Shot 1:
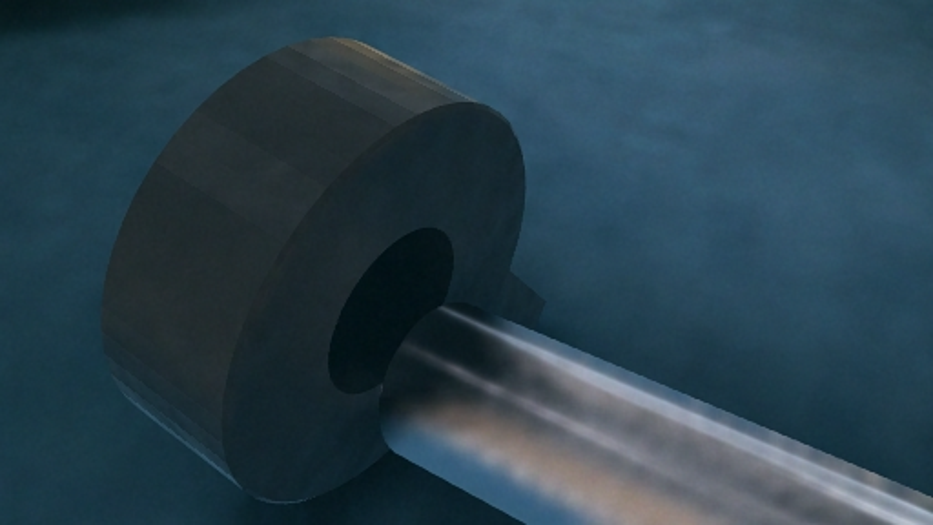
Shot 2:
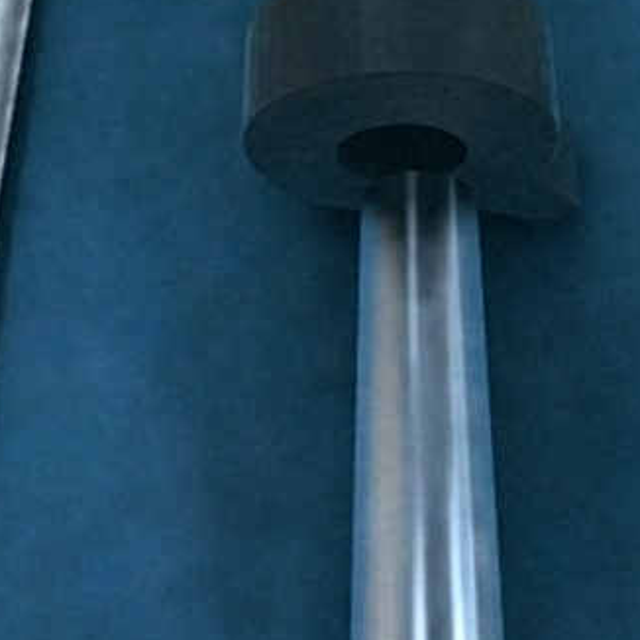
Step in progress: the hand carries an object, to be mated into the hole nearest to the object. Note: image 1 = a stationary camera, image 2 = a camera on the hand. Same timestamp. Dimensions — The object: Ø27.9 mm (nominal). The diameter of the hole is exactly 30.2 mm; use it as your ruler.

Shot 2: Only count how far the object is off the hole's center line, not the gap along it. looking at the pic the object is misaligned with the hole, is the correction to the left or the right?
to the left
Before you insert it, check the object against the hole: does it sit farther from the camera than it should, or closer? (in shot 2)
Farther
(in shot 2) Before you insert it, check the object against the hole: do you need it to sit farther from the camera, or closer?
Closer
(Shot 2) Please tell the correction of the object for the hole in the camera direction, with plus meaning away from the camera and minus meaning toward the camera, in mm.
-16.1 mm
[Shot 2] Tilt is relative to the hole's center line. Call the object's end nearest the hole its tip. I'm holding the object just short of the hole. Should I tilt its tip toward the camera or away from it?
Toward the camera.
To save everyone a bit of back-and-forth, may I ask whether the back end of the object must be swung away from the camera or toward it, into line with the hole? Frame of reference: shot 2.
Away
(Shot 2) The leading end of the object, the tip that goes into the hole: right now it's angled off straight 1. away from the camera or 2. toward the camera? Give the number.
1
